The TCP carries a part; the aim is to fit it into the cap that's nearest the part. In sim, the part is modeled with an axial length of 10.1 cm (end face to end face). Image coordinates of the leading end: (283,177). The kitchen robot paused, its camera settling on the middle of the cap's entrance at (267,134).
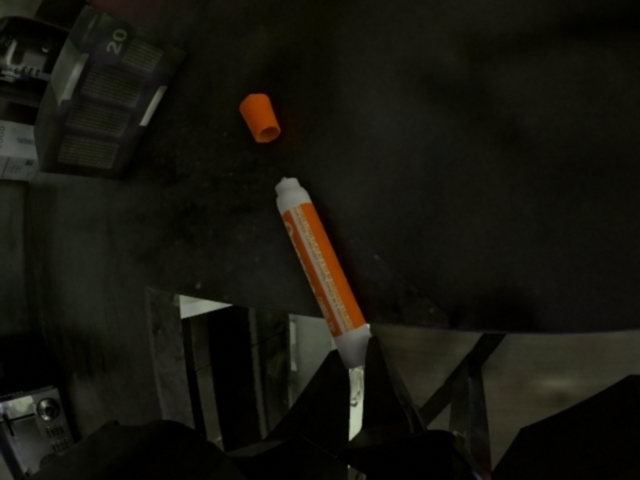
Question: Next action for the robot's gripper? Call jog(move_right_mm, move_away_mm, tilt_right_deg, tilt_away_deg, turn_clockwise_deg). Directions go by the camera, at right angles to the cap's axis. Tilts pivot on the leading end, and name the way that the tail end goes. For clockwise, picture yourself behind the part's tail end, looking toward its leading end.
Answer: jog(1.6, -1.9, 1, 0, 0)

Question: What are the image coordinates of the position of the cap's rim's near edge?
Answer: (265,128)

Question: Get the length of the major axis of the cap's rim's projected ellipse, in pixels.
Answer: 24 px

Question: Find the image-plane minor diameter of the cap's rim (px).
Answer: 13 px

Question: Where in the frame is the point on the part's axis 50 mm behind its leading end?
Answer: (321,265)

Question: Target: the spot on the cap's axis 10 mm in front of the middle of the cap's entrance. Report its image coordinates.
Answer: (274,149)

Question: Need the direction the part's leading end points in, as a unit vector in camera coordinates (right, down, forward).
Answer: [-0.40, -0.90, 0.19]

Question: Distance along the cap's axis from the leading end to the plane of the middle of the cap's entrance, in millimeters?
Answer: 27.0 mm

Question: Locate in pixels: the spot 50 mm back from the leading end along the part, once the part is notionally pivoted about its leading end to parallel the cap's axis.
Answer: (322,265)

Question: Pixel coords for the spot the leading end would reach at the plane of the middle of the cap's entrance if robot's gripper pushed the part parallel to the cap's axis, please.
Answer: (265,137)
